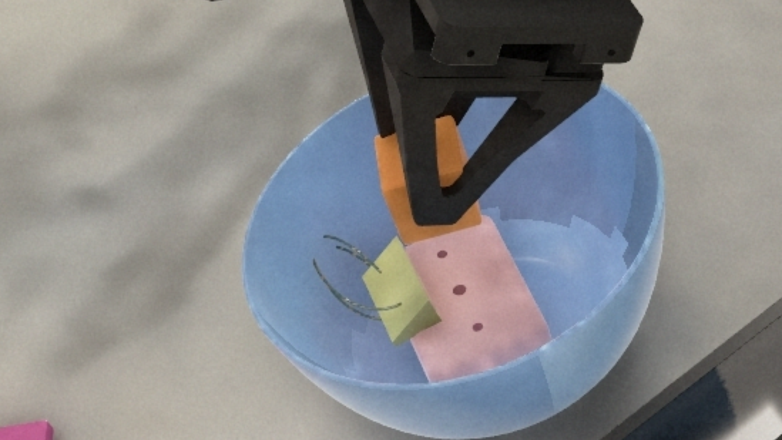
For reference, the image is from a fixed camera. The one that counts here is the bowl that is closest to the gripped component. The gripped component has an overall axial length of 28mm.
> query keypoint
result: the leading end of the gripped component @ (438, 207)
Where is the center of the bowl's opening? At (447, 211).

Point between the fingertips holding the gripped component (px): (420, 195)
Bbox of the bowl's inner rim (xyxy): [246, 61, 656, 383]
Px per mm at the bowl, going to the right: 2.9
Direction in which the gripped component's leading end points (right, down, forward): [0.25, 0.67, 0.69]
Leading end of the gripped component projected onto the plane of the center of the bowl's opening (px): (440, 212)

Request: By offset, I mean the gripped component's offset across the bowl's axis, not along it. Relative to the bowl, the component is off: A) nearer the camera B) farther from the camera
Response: B

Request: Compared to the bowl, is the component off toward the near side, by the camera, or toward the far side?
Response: Toward the far side, 1.2 mm.

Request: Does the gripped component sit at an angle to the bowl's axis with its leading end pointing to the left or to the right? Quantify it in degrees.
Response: 1° left

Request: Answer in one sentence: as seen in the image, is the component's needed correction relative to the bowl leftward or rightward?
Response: Its needed correction is rightward.
